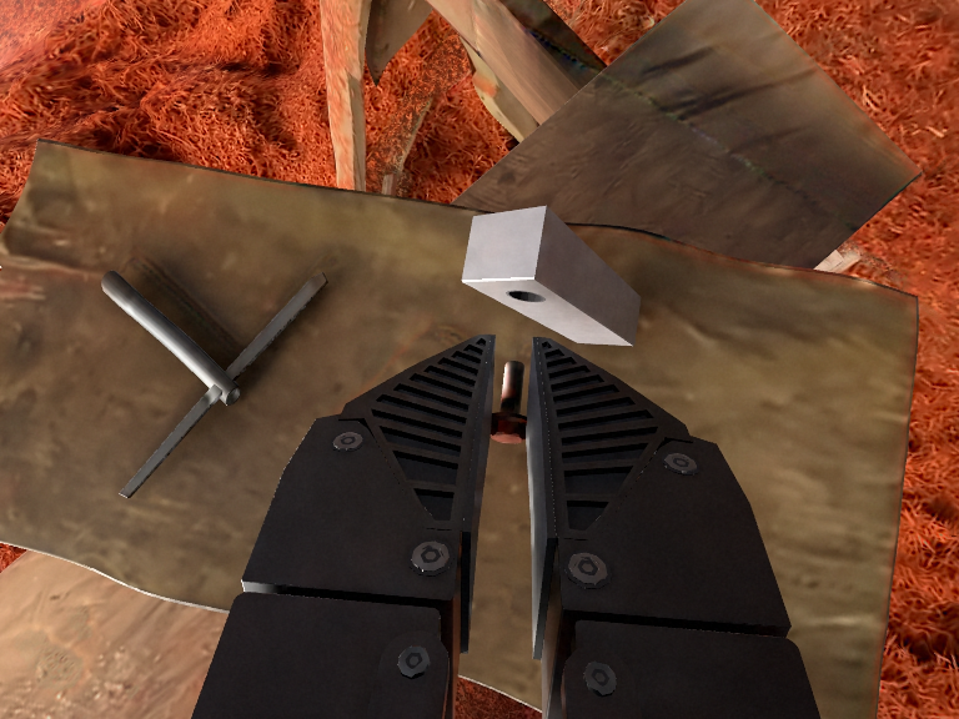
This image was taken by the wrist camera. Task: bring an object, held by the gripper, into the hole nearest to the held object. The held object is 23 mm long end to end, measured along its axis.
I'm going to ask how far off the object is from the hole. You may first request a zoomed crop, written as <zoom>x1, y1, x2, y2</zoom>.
<zoom>370, 250, 610, 490</zoom>
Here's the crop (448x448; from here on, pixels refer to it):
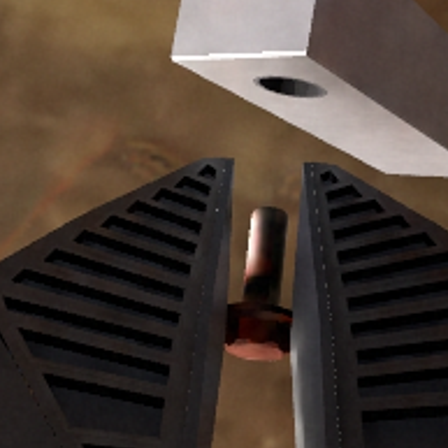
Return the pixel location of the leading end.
[270, 212]
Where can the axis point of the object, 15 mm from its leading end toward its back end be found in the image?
[263, 304]
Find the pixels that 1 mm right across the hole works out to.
6.8
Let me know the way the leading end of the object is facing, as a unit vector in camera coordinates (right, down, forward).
[0.11, -0.89, 0.43]
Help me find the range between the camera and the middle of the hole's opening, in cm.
13.0 cm
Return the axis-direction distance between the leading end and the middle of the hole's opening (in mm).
18.0 mm
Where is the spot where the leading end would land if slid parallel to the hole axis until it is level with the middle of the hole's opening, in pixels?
[289, 100]
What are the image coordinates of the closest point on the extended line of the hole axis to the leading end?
[270, 206]
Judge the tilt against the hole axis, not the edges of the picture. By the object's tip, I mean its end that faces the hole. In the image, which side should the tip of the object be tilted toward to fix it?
Right
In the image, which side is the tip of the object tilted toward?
Left
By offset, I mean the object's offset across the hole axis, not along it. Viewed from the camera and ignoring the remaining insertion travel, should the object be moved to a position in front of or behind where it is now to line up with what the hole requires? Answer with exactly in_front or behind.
in_front
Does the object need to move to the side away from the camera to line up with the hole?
No
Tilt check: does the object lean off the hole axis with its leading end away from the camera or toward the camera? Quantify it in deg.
away, 19.1 deg
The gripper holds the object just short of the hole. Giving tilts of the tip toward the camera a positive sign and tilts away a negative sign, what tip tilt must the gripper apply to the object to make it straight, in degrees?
+19.1°
